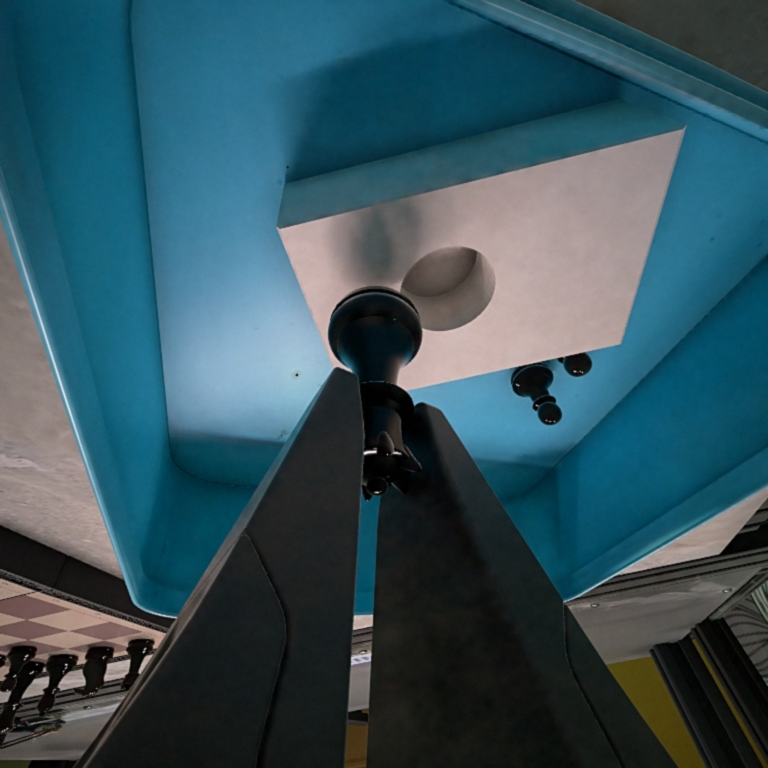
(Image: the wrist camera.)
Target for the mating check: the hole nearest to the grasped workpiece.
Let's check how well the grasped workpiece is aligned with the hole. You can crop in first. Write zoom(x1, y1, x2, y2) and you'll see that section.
zoom(160, 140, 570, 550)
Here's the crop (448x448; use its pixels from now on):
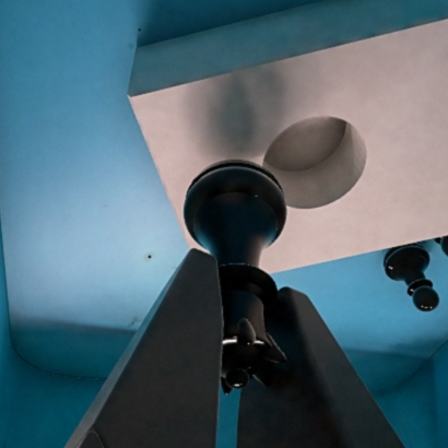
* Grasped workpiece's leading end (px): (235, 200)
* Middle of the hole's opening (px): (314, 166)
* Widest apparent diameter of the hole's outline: 109 px
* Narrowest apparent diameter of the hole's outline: 87 px
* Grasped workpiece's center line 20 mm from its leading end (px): (235, 271)
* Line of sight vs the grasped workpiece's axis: 35.9 degrees
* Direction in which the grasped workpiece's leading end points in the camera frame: [-0.02, -0.70, 0.71]
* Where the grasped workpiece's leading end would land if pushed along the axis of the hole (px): (229, 167)
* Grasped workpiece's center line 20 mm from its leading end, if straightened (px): (246, 271)

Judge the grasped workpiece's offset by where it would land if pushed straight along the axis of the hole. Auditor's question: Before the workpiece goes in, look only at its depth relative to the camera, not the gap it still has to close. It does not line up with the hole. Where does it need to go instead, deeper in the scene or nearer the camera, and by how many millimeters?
Deeper in the scene, 6.3 mm

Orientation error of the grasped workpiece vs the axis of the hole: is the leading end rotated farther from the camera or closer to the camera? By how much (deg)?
1.6 degrees farther

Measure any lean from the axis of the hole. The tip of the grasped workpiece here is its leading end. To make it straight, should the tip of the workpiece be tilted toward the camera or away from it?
The tip should be tilted 1.6° toward the camera.

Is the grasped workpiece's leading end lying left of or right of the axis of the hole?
Left

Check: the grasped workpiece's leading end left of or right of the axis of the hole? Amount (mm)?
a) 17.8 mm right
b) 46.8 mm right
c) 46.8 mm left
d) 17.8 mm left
d

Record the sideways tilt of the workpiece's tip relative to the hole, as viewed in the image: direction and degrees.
Right, 4.7°

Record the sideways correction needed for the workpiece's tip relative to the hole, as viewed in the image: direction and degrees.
Left, 4.7°
